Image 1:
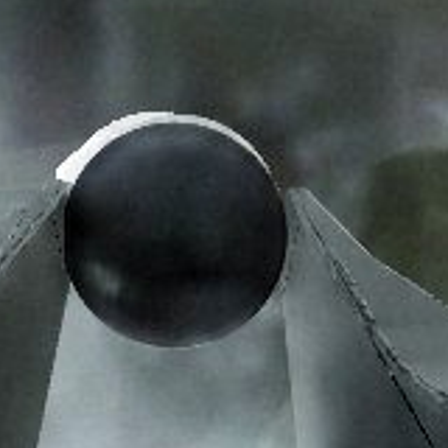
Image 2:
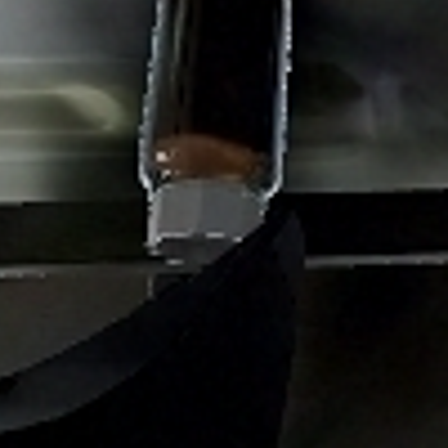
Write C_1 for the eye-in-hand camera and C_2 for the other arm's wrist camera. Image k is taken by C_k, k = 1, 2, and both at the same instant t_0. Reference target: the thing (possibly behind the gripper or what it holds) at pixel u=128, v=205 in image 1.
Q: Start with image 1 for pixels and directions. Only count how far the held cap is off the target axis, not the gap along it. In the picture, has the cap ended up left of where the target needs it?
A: No
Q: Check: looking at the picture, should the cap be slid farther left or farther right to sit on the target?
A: Farther left
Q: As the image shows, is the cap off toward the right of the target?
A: Yes
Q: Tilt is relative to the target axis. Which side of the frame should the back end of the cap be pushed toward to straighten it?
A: Left
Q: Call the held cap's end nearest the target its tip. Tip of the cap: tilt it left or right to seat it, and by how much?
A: Right by 7°
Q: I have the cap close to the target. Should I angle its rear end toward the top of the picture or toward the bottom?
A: Top
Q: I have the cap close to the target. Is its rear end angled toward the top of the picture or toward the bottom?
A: Bottom
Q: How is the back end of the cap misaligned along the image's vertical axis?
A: Tilted down
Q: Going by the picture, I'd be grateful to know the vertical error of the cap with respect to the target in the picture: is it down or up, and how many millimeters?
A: Down, 2.0 mm
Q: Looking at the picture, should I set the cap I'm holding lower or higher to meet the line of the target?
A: higher
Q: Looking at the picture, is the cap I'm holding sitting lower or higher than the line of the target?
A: lower
